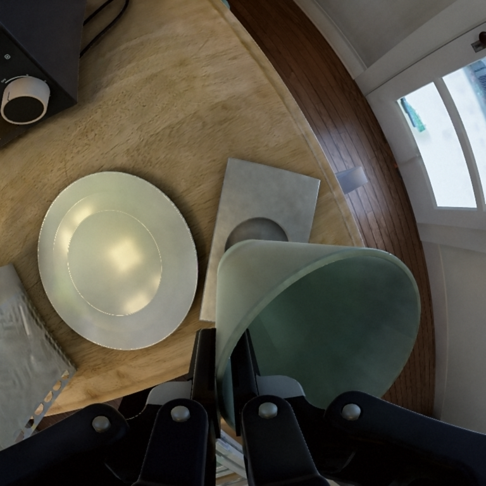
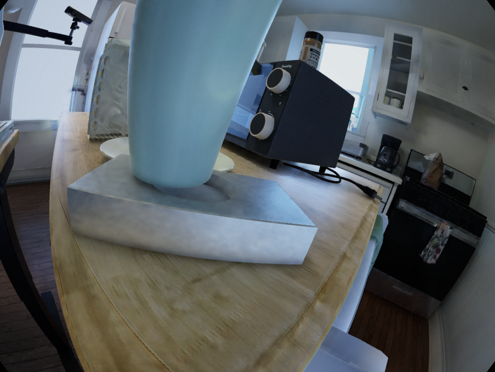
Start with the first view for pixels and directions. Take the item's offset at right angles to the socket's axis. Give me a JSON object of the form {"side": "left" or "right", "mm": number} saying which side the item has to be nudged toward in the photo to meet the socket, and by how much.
{"side": "right", "mm": 8.1}
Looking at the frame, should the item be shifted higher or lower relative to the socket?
Higher
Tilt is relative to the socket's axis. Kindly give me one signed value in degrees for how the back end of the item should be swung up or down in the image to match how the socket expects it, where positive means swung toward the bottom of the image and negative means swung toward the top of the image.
-2°
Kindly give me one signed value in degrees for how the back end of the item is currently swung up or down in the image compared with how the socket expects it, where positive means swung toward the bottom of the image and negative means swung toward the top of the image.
+2°
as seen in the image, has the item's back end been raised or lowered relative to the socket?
it's been lowered.
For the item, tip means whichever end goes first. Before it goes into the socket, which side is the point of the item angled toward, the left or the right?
It's angled toward the left.
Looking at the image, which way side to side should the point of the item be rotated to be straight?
Right
